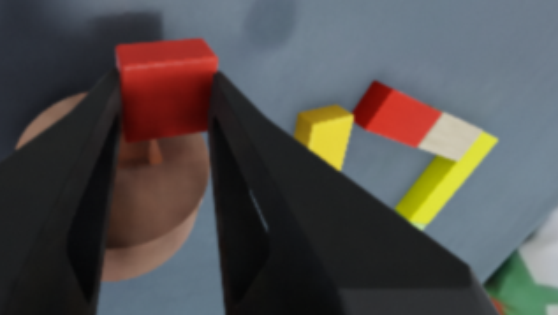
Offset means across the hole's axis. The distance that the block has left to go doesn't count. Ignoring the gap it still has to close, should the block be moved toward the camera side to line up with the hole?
Yes

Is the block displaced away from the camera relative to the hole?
Yes

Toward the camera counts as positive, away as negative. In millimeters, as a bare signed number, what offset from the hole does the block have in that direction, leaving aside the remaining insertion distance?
-2

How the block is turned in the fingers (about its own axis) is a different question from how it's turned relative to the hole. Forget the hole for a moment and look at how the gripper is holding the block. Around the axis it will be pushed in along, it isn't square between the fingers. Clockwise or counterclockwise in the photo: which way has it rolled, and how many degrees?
counterclockwise, 14 degrees

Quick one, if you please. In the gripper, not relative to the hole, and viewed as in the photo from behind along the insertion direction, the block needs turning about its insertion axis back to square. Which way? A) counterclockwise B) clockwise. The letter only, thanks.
B

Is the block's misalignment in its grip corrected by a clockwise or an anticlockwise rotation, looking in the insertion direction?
Clockwise

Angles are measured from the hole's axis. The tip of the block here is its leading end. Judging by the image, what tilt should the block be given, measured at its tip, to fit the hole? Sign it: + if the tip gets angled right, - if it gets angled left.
-6°

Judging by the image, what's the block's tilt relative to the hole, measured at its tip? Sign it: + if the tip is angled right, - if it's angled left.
6°

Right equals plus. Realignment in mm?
-16 mm

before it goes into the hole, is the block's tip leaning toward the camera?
yes
